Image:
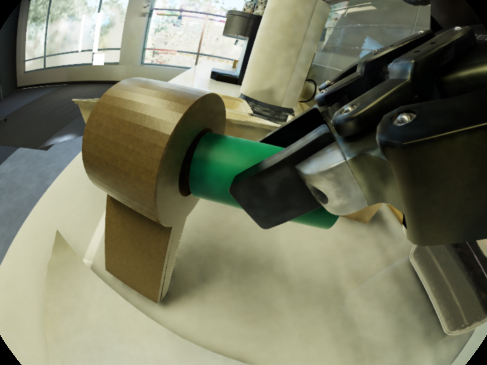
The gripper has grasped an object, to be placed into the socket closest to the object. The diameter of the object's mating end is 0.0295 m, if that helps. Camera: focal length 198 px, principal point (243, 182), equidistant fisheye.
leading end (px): (203, 164)
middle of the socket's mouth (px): (197, 162)
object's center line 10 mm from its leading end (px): (224, 169)
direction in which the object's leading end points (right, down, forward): [-0.97, -0.24, 0.11]
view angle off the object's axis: 71.2 degrees
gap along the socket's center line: 2.6 mm
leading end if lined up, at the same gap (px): (203, 164)
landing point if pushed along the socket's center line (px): (198, 162)
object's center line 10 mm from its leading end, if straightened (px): (223, 172)
